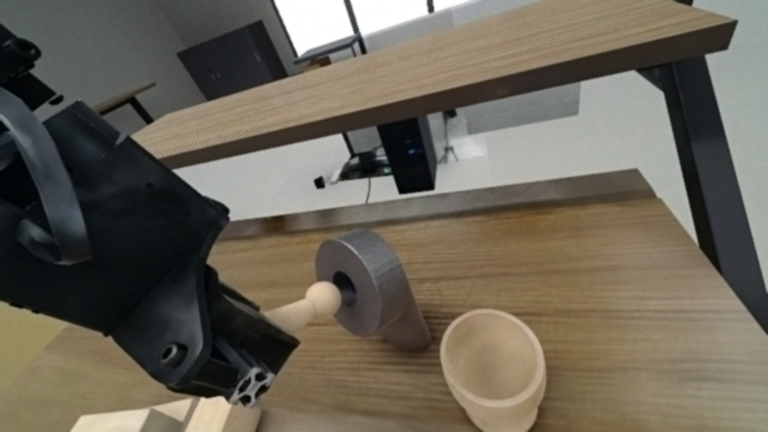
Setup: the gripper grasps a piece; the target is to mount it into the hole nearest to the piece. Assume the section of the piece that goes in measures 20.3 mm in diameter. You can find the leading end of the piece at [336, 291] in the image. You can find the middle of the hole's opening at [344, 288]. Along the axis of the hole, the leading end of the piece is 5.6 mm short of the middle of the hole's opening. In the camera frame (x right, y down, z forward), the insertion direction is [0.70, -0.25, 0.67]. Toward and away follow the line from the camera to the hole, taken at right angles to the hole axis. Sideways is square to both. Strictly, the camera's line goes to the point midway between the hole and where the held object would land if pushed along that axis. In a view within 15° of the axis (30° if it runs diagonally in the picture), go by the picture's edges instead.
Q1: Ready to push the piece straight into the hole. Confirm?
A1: No. Swing the piece's tail end 3° up in the image and 5° away from the camera, pivoting on its leading end. Then slide it straight in.

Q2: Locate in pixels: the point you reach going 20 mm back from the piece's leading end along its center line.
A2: [309, 308]

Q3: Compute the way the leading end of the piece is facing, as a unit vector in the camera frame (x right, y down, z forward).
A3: [0.63, -0.26, 0.73]

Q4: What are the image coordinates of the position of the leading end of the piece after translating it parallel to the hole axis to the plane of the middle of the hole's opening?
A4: [344, 288]
